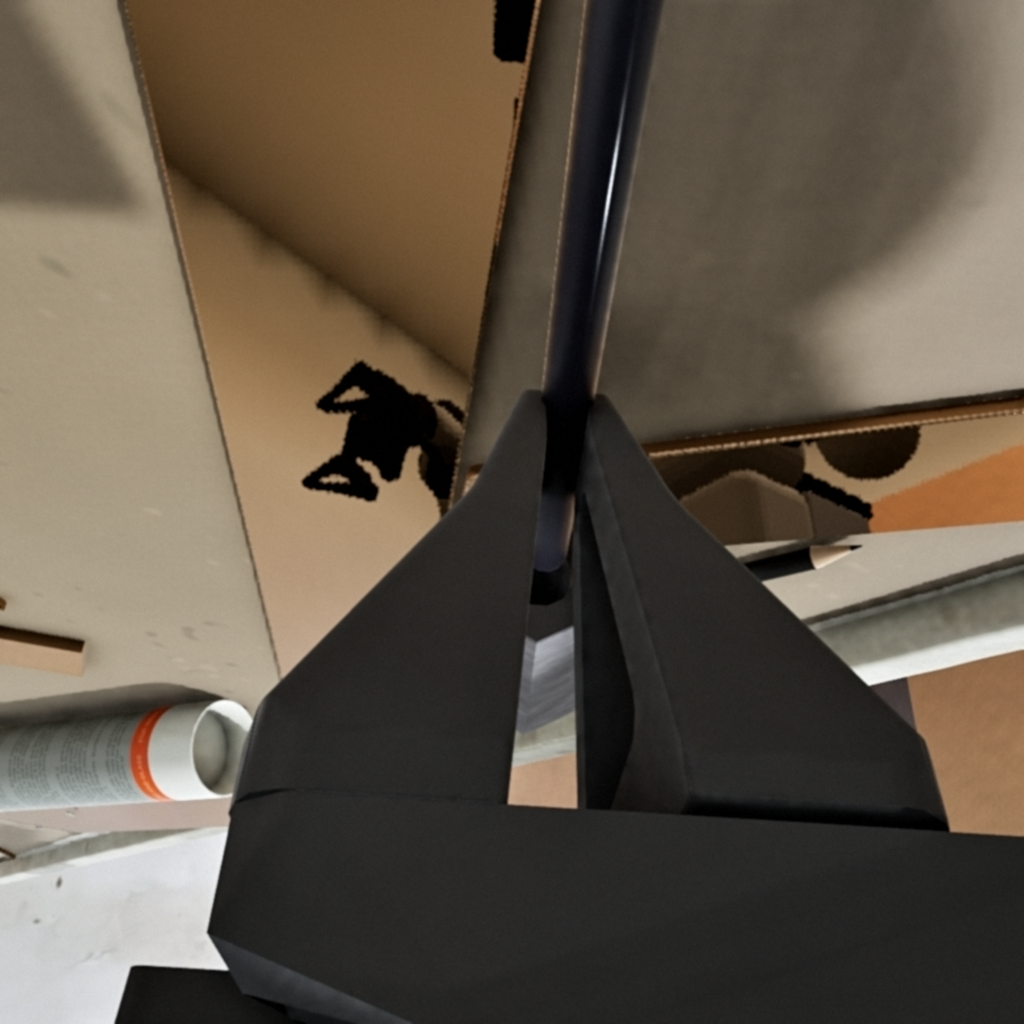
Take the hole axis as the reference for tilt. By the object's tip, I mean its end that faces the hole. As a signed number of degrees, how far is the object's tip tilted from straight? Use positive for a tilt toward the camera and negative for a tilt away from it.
+8°
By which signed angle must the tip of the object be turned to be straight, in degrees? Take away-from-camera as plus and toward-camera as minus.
+8°
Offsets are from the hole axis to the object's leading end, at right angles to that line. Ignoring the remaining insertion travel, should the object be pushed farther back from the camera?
No.
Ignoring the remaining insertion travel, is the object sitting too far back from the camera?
Yes.
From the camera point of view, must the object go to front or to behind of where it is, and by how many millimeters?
To front, 1.8 mm
